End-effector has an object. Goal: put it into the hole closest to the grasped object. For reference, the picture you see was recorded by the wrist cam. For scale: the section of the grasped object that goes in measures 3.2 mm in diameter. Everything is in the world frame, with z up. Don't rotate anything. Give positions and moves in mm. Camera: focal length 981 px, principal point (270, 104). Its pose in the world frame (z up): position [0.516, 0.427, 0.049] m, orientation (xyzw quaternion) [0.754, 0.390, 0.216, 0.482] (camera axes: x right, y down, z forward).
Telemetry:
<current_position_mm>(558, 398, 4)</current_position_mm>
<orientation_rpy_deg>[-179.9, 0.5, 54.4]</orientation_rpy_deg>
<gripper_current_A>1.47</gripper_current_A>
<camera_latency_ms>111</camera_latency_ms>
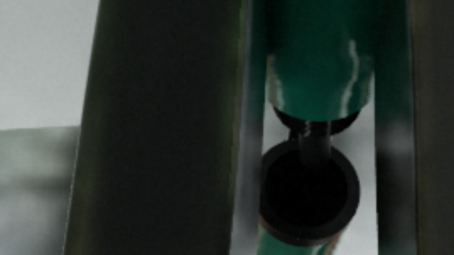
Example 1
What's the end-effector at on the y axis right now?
398
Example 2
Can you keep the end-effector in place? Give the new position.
(558, 398, 4)
